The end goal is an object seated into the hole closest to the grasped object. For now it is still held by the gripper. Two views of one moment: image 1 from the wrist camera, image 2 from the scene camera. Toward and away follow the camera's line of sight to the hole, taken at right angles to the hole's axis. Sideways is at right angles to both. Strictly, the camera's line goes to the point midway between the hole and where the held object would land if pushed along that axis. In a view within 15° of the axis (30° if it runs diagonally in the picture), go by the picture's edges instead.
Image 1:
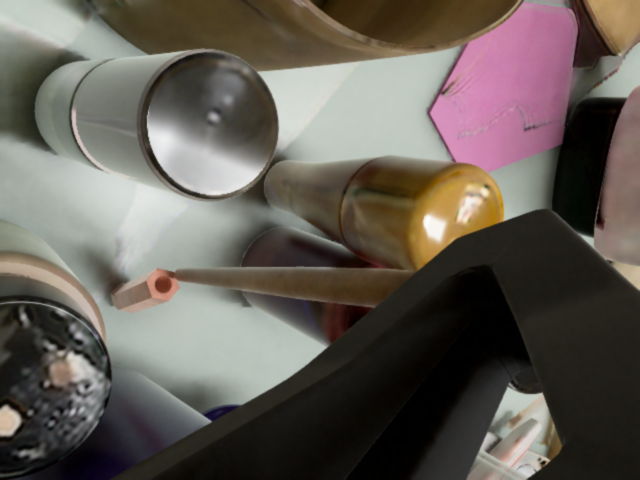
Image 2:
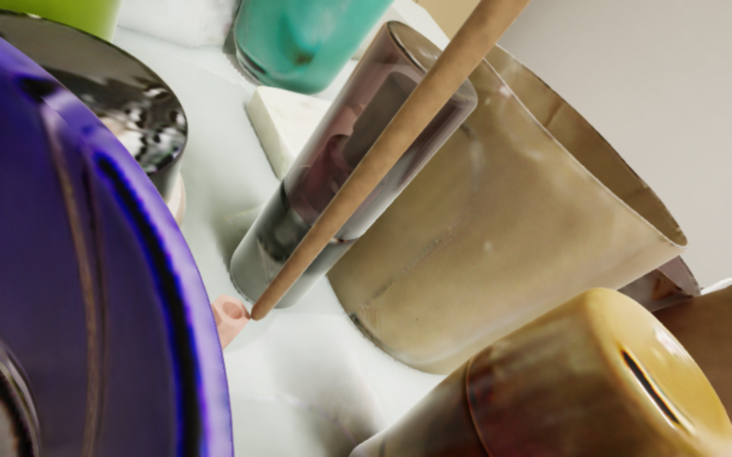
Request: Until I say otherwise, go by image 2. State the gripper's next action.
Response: Tilt the object's tail end 3.3° to the right and 8.3° away from the viewer, pivoting on its leading end. Move the object 0.005 m to the left and 0.001 m toward the viewer. Then push it straight in.

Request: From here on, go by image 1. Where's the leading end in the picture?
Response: (178,274)

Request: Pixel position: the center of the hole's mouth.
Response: (163,284)

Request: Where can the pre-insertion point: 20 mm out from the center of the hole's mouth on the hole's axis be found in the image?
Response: (185,275)

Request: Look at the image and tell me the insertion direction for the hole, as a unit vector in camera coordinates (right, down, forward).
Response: [-0.50, 0.18, 0.85]

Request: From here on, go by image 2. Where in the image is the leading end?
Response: (255,316)

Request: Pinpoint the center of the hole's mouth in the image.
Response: (232,310)

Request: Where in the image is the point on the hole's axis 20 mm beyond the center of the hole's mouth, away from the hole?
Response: (284,251)

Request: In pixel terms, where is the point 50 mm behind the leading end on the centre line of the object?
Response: (385,152)

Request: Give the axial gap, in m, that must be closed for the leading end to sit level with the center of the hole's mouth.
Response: 0.002 m

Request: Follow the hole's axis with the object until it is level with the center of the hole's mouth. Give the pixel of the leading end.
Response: (251,321)

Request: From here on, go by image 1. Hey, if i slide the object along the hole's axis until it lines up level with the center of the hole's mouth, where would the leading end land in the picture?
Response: (177,275)

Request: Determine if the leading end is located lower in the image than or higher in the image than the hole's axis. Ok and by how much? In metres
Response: Higher, 0.001 m

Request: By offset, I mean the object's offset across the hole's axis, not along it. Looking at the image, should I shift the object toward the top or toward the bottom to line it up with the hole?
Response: Shift it toward the bottom of the image.

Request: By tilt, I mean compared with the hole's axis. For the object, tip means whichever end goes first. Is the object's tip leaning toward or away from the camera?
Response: It's leaning away from the camera.

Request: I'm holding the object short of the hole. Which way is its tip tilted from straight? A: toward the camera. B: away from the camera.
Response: B

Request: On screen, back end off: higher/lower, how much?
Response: Lower, 7.9°

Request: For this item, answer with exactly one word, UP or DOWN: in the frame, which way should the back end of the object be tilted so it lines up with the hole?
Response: UP
